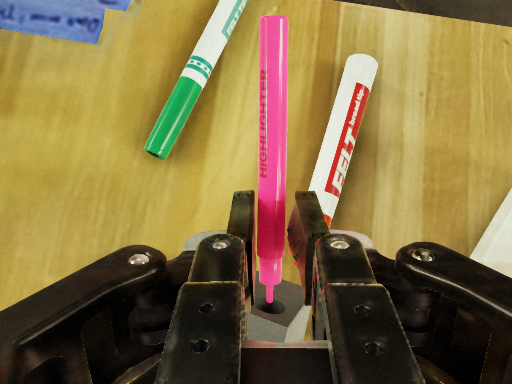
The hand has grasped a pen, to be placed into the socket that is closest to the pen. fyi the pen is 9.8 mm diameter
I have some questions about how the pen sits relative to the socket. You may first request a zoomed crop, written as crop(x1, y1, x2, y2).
crop(190, 180, 350, 340)
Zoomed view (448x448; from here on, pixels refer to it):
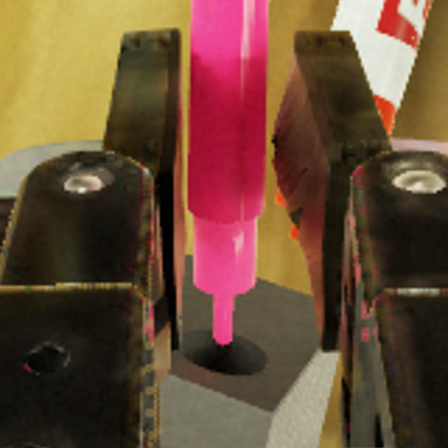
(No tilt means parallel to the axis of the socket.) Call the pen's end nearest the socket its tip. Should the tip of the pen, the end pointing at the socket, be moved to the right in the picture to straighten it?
No
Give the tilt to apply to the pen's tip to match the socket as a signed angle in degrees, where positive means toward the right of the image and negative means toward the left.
-10°
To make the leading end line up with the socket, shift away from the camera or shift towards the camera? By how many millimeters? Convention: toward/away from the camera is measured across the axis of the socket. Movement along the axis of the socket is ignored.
away, 2.4 mm
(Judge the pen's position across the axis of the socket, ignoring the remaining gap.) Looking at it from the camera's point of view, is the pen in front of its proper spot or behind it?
front
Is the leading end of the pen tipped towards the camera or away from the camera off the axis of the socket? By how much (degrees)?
away, 8°
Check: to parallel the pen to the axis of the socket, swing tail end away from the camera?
yes
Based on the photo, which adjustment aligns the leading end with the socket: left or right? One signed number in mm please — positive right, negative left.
0.1
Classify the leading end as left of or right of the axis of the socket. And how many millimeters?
left, 0.1 mm
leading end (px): (223, 343)
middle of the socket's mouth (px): (222, 351)
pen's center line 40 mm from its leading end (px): (227, 56)
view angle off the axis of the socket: 64°
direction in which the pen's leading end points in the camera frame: [0.00, 0.95, 0.30]
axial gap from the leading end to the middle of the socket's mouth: 2.3 mm
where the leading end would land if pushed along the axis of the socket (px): (219, 359)
